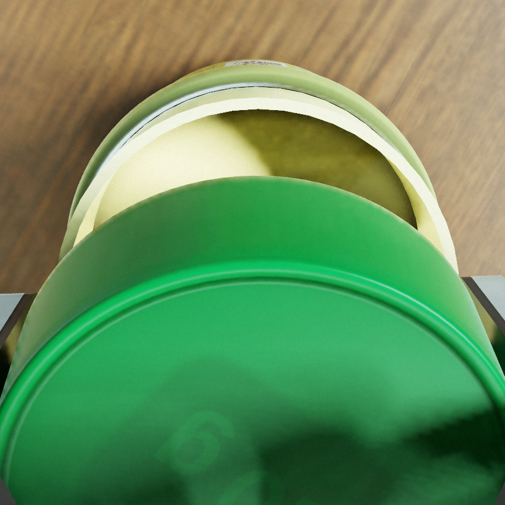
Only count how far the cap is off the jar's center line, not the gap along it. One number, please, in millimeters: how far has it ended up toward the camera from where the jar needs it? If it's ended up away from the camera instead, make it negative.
-12 mm

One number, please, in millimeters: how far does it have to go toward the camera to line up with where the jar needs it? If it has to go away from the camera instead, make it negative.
+12 mm

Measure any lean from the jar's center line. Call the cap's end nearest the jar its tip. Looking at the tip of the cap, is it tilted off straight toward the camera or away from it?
Toward

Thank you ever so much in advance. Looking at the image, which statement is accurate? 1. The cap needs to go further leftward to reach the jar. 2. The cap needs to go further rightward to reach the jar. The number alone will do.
2

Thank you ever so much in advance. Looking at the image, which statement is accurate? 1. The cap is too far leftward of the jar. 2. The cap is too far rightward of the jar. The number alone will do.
1
